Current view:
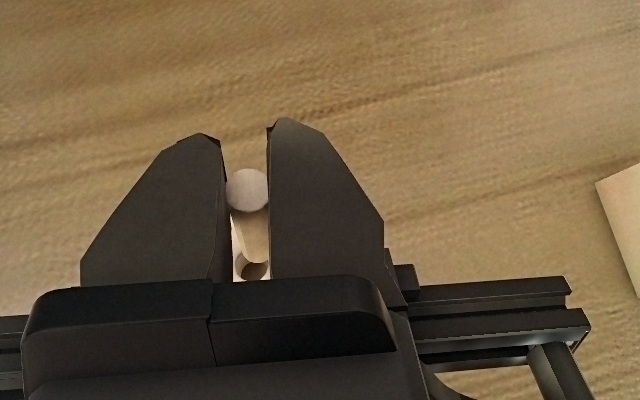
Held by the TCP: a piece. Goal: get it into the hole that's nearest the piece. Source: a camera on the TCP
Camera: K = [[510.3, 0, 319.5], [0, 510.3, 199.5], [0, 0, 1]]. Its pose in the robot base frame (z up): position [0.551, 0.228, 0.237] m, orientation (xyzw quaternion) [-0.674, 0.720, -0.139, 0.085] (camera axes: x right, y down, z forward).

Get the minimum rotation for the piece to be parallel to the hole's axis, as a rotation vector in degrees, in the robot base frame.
[-1, -1, 0]
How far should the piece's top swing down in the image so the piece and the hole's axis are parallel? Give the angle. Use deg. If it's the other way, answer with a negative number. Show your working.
Leading end at (258, 247)
30 mm back along its center line: (252, 216)
If it were straight, that would be at (251, 217)
The difference has a component of 1.3 px up in the image
At about 4.2 px/mm, that's 1.3 / 4.2 = 0.3 mm
Its top leans asin(0.3 / 30) = 1° that way, so its leading end points down in the image
Answer: 1
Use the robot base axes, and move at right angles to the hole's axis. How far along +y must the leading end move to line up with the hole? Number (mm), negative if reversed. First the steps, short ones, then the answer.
Move right ≈ -1.9 mm, along [-0.08, -1.00, 0.00]
Move down in the image ≈ 4.2 mm, along [-1.00, 0.08, 0.00]
y: -1.9 × -1.0 + 4.2 × 0.08 = 2.2 mm
Answer: 2.2
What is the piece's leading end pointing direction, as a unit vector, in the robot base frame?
[-0.01, 0.01, -1.00]
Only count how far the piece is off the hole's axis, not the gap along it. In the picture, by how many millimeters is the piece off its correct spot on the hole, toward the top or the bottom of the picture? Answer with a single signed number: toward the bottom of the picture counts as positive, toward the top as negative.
-4.2 mm
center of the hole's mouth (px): (251, 265)
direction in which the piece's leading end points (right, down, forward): [-0.07, 0.33, 0.94]
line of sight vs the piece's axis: 14 degrees
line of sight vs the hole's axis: 12 degrees
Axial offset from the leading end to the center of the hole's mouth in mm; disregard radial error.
Can't tell exactly from nearly end-on: roughly 0 to 16 mm. A look from the side would help.
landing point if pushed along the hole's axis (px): (258, 250)
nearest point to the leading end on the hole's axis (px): (250, 261)
